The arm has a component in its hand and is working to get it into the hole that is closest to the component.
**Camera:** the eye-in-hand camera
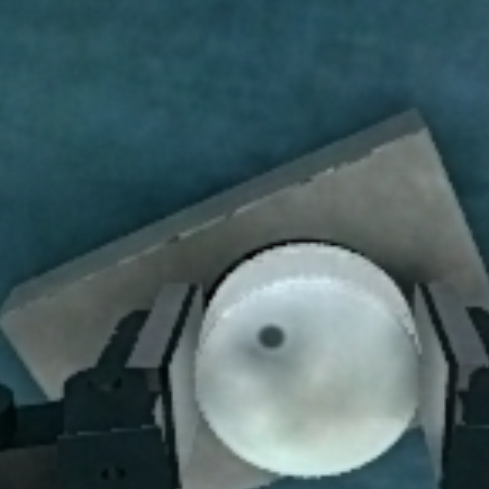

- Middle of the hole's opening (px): (304, 336)
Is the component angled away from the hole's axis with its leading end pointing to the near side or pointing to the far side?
Far side
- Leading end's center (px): (308, 341)
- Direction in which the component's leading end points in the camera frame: [-0.05, -0.30, 0.95]
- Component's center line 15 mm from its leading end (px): (309, 378)
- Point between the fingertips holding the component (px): (308, 343)
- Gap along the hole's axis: 2.7 mm
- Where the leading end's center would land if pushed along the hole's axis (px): (307, 334)
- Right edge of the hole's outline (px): (410, 331)
